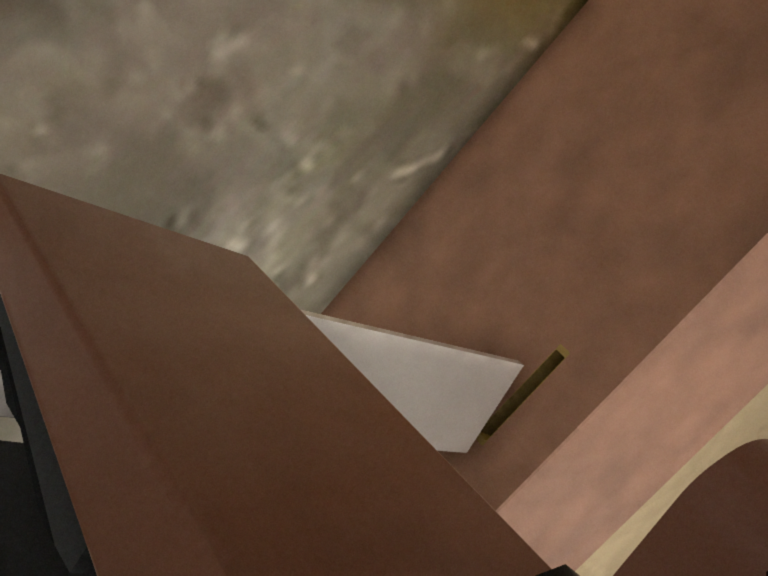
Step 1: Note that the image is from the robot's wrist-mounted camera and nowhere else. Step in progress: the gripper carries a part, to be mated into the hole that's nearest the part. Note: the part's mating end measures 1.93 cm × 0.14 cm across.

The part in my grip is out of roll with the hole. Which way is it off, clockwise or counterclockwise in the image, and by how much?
Counterclockwise, by 6°.
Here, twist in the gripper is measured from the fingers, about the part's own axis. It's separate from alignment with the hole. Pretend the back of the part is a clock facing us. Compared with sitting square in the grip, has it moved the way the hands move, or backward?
It has moved backward, 3°.
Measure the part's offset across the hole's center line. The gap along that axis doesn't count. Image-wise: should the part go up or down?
Up
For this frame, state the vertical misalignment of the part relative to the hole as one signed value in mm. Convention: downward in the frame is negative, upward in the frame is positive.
-4.0 mm
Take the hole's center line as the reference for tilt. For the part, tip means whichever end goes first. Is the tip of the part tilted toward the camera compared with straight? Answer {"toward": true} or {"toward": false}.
{"toward": false}
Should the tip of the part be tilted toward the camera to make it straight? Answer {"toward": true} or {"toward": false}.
{"toward": true}
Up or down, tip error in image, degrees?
Up 8°
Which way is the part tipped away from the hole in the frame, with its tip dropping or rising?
rising
